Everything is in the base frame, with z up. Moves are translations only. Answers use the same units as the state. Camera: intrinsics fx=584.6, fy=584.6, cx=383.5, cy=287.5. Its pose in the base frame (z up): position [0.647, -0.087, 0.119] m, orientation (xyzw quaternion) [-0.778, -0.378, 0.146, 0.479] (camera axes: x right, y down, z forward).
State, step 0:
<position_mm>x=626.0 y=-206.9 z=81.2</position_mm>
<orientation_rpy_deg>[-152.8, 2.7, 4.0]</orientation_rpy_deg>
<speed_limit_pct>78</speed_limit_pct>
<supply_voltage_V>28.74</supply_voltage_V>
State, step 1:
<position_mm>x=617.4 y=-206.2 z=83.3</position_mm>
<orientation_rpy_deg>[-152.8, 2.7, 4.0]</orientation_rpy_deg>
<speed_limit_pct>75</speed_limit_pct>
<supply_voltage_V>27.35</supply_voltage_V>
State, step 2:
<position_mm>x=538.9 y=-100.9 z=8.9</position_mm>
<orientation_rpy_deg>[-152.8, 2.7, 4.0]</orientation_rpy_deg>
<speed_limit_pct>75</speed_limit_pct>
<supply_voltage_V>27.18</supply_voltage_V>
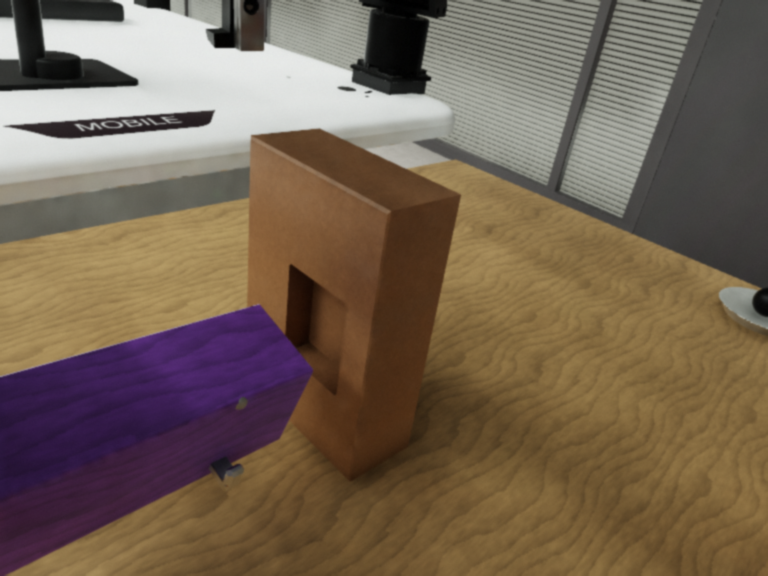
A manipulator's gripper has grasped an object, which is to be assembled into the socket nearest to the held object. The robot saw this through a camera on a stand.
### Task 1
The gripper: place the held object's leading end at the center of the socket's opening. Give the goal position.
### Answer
x=532.9 y=-81.0 z=13.8
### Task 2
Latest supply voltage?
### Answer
27.18 V
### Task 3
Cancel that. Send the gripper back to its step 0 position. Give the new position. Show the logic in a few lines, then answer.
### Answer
Now at x=538.9 y=-100.9 z=8.9
Move by x=87.1 y=-106.0 z=72.3
x: 538.9 + 87.1 = 626.0
y: -100.9 - 106.0 = -206.9
z: 8.9 + 72.3 = 81.2
Answer: x=626.0 y=-206.9 z=81.2
